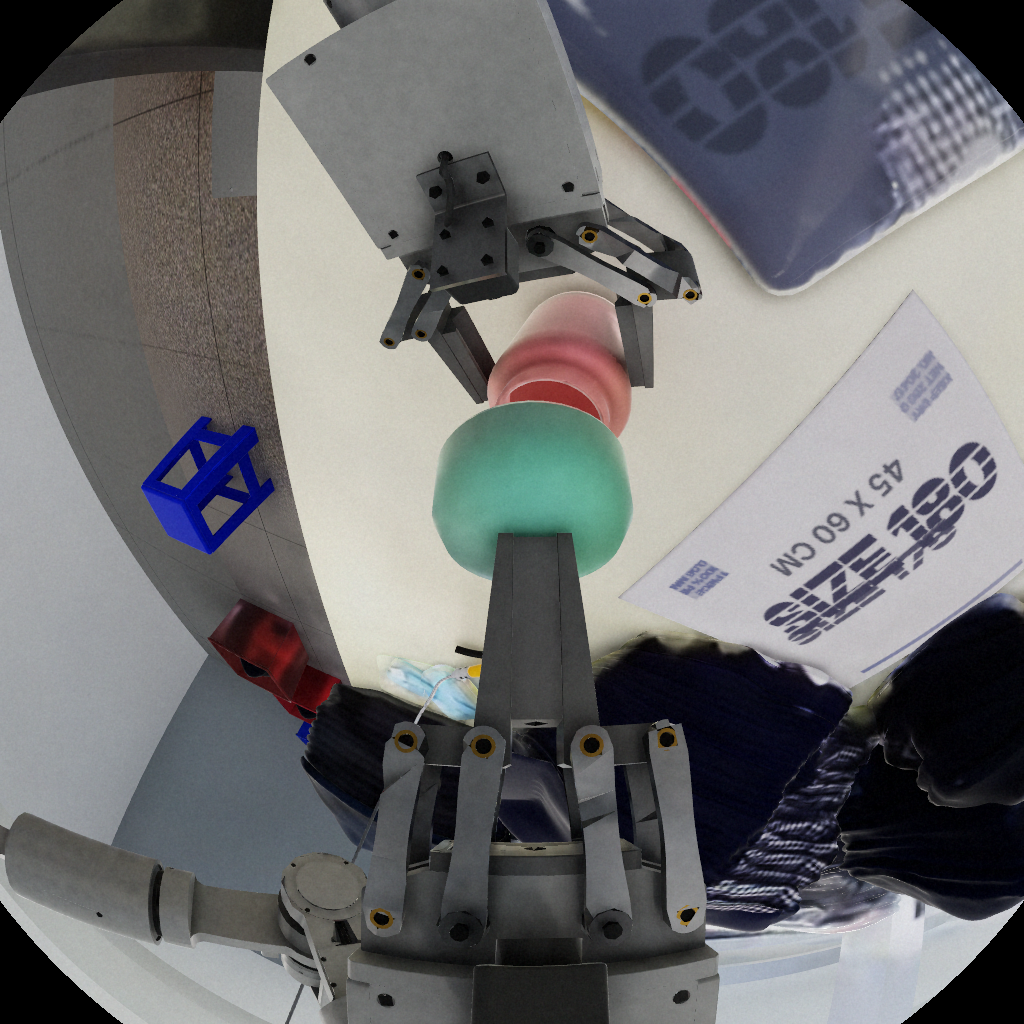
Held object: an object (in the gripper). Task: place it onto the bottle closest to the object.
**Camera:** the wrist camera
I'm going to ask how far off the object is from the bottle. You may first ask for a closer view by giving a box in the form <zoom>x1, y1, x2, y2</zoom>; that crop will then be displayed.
<zoom>360, 240, 680, 560</zoom>
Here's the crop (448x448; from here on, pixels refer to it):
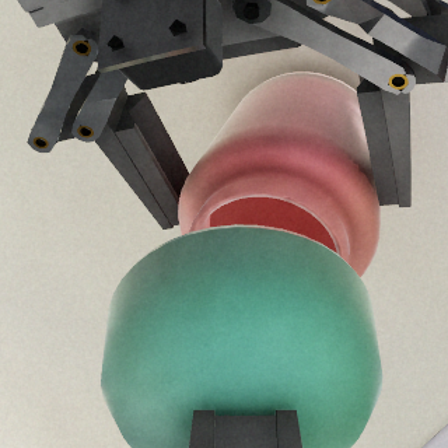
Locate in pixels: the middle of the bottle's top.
(265, 260)
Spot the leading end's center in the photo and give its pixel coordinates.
(240, 322)
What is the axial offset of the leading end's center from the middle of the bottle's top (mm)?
47 mm
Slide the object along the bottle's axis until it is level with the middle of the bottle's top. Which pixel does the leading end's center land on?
(269, 239)
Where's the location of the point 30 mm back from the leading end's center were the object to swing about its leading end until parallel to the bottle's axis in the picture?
(215, 396)
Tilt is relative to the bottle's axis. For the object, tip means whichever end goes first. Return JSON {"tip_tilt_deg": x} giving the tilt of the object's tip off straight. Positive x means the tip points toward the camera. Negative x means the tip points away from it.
{"tip_tilt_deg": 4}
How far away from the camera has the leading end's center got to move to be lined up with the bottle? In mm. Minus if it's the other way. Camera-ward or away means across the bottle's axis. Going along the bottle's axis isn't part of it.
9
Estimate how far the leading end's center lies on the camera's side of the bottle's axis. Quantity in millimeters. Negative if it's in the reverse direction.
9
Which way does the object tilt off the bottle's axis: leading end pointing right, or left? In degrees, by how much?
left, 14°
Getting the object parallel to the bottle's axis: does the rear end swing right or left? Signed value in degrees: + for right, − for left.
-14
